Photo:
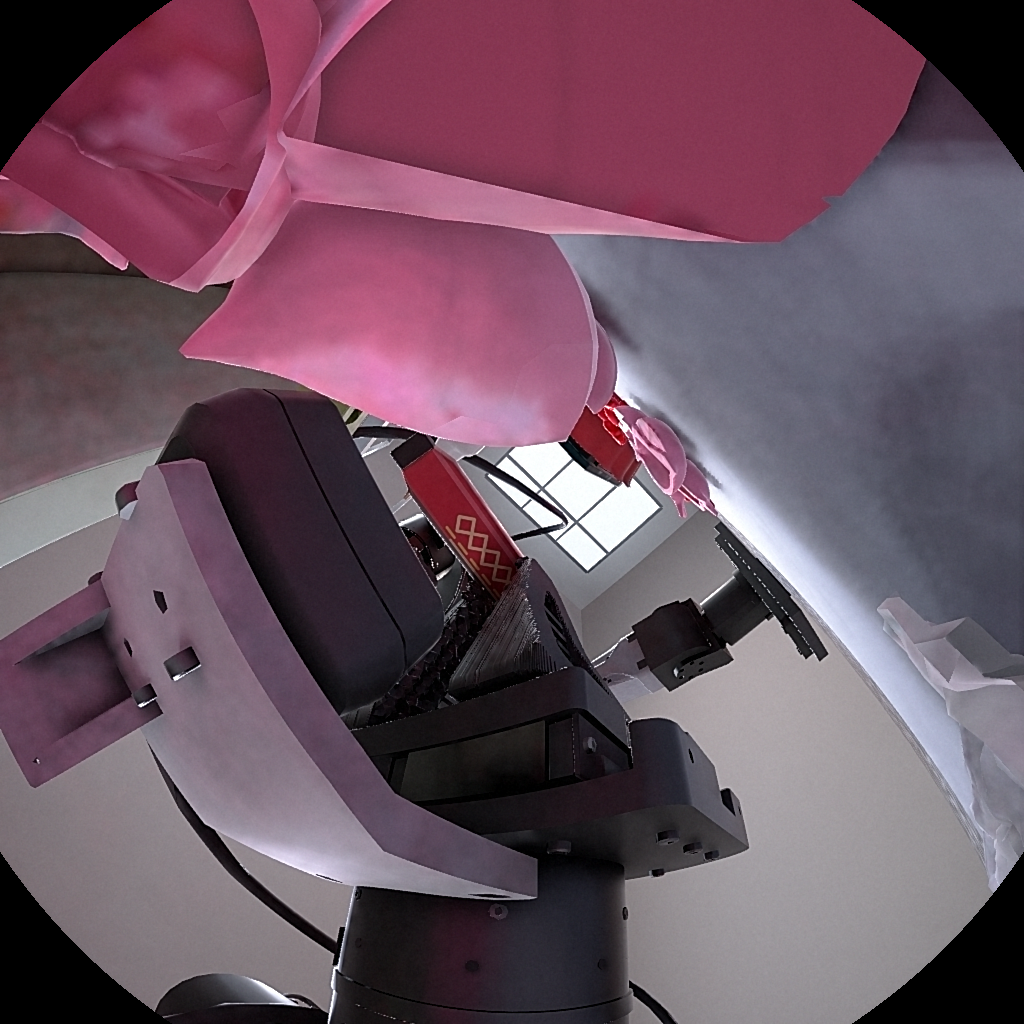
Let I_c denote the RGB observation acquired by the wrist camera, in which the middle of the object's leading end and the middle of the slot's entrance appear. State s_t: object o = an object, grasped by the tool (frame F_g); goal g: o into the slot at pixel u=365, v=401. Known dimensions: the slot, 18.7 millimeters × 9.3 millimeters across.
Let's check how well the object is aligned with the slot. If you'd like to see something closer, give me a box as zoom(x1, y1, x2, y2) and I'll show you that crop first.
zoom(270, 350, 540, 620)
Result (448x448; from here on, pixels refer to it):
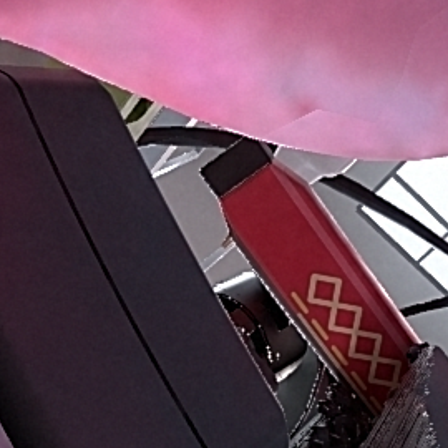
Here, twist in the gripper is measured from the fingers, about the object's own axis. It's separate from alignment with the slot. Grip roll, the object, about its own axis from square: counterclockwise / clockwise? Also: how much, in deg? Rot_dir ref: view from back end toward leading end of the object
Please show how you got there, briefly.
Across its leading end, its midline runs from [199, 168] to [253, 129]
Square in the fingers, that would run from [202, 166] to [251, 131]
So it's rolled about 15° clockwise
So: Clockwise, 15°
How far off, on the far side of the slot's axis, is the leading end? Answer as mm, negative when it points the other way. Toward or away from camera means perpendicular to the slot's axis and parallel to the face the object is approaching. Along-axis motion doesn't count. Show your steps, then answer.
Leading end at [226, 149], slot at [158, 85]
Gap along the axis ≈ 16.0 mm
Pushed straight in, it lands at [169, 96]
Its miss has a component of 15.5 px away from the camera
Scale that way ≈ 1.26 px/mm
Offset = 15.5 / 1.26 = 12.3 mm
So: +12.3
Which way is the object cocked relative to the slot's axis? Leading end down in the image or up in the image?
Up
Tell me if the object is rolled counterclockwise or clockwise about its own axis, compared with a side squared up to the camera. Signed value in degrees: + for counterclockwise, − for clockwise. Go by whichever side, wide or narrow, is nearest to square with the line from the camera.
+12
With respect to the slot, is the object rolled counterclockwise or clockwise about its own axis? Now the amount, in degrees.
Clockwise, 10°
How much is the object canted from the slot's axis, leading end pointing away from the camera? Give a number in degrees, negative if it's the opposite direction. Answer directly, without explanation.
-7
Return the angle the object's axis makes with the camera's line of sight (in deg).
89°
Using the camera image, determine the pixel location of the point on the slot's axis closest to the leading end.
[220, 143]
